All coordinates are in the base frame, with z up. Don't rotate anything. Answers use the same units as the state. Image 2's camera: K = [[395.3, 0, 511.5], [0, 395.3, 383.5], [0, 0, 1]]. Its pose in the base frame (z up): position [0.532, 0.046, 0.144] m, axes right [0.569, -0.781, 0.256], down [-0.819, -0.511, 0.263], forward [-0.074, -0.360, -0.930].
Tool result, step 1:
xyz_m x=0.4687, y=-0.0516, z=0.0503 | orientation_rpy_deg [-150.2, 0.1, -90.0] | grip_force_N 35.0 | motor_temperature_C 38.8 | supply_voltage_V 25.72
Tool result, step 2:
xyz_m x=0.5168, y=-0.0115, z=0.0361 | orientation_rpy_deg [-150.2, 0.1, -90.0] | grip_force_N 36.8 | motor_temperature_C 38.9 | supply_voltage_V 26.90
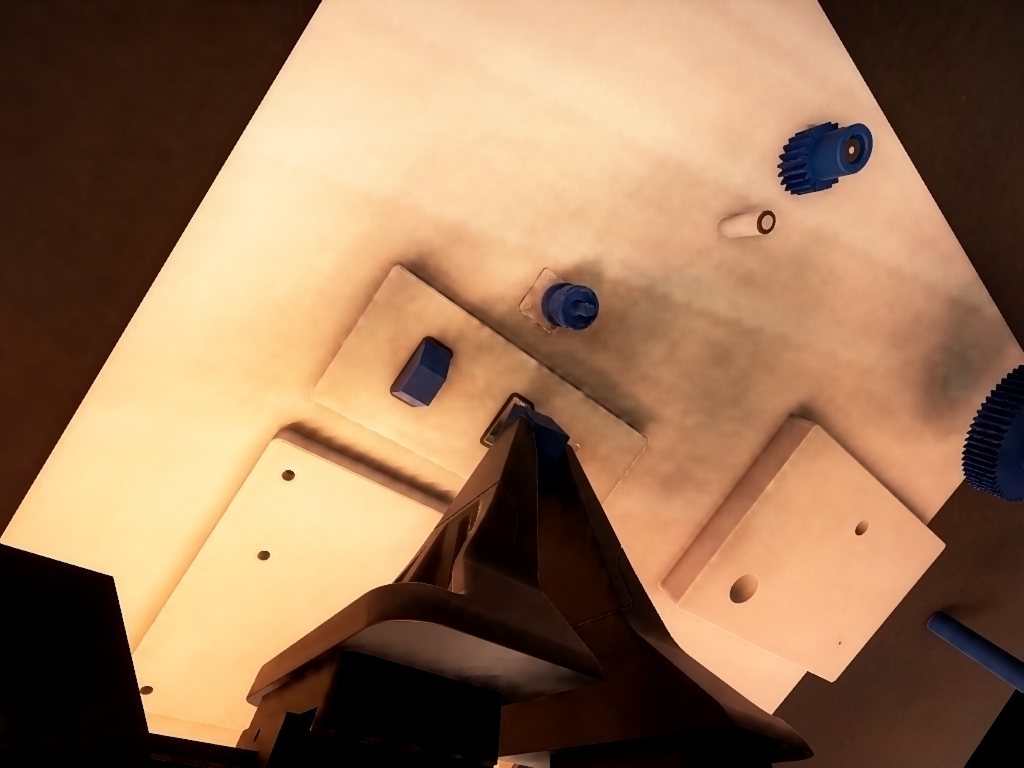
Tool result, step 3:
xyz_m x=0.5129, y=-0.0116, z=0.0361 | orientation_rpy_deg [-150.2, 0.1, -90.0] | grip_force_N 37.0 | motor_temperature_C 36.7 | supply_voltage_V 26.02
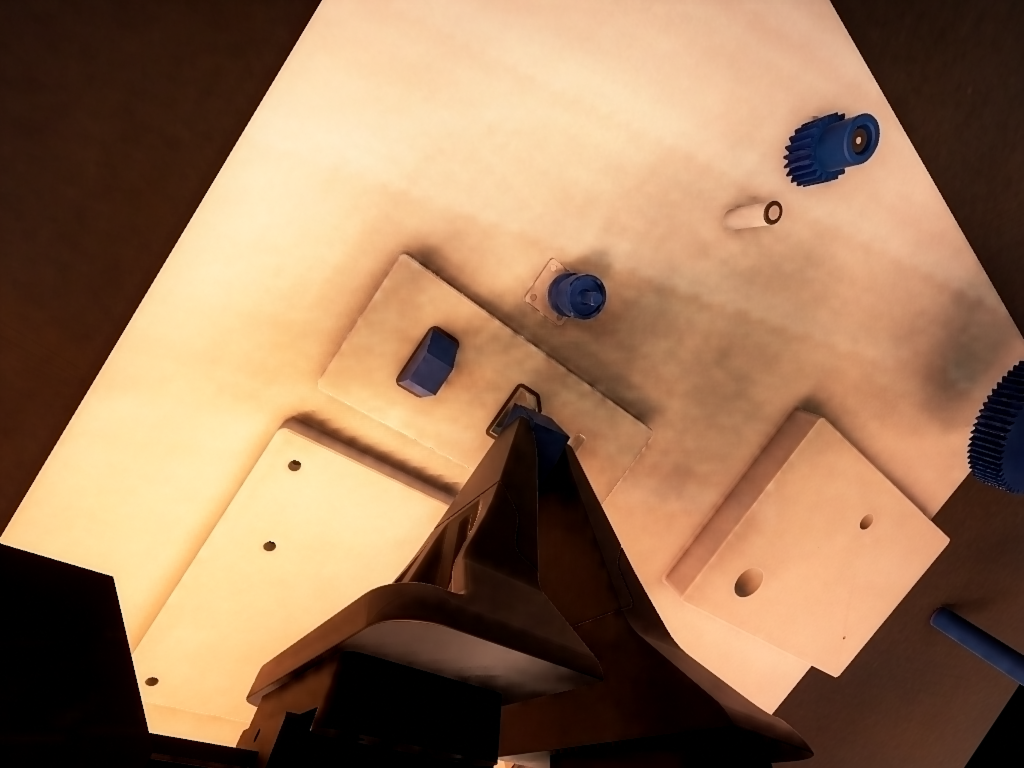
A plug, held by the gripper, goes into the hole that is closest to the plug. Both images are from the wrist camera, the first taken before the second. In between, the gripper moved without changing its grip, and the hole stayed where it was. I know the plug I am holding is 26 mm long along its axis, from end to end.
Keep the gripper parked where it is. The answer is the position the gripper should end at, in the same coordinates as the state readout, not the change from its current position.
x=0.5129, y=-0.0116, z=0.0361
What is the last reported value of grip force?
37.0 N
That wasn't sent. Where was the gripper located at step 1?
x=0.4687, y=-0.0516, z=0.0503
